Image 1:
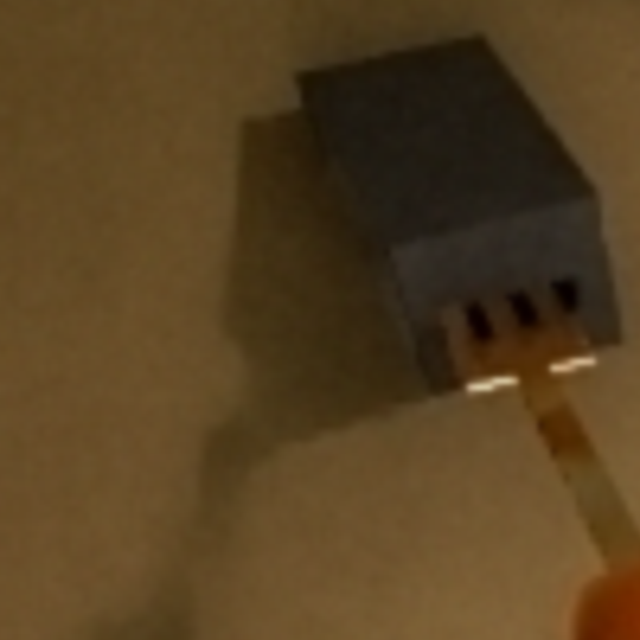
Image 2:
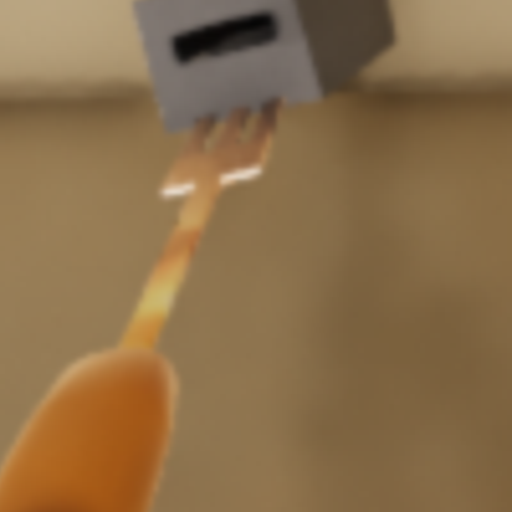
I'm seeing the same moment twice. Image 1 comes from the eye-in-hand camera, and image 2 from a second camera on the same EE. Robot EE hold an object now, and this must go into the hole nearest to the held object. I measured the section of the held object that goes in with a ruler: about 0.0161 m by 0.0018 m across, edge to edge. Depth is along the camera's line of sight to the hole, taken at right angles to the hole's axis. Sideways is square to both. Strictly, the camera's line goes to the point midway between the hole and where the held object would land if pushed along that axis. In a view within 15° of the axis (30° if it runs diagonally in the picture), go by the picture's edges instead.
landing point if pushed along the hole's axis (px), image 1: (464, 250)
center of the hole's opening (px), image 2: (223, 37)
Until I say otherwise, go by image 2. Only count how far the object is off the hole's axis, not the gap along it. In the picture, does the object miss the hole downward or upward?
It misses downward in the picture.
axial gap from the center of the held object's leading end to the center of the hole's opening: 12.8 mm
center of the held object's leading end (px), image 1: (492, 298)
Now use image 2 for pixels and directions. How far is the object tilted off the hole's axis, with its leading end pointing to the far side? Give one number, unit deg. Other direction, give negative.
1
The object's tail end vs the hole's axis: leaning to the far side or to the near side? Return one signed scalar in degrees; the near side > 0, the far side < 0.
1
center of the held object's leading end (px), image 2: (241, 109)
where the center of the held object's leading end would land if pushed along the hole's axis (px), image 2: (265, 93)
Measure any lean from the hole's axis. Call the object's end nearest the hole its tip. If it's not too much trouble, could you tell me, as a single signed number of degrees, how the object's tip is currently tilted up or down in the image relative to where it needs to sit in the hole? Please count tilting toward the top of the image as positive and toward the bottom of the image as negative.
+14°
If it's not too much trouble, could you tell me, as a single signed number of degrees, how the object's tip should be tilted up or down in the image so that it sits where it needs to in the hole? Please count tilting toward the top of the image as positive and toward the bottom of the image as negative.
-14°
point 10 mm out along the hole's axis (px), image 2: (204, 47)
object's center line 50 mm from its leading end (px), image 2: (174, 267)
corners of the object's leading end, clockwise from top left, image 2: (198, 116), (283, 94), (286, 101), (200, 123)
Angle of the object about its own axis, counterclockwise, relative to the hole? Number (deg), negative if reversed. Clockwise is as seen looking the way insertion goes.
0
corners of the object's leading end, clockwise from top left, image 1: (434, 307), (547, 280), (550, 290), (437, 316)
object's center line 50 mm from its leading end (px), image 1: (576, 446)
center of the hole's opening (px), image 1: (514, 311)
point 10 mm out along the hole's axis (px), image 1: (536, 348)
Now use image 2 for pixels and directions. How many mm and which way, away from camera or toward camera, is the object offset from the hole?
1.7 mm toward the camera.
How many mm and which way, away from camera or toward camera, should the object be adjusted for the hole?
1.7 mm away from the camera.
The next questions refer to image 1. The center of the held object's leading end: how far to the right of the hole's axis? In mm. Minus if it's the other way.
-1.6
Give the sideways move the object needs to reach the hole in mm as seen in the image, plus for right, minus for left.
+1.6 mm
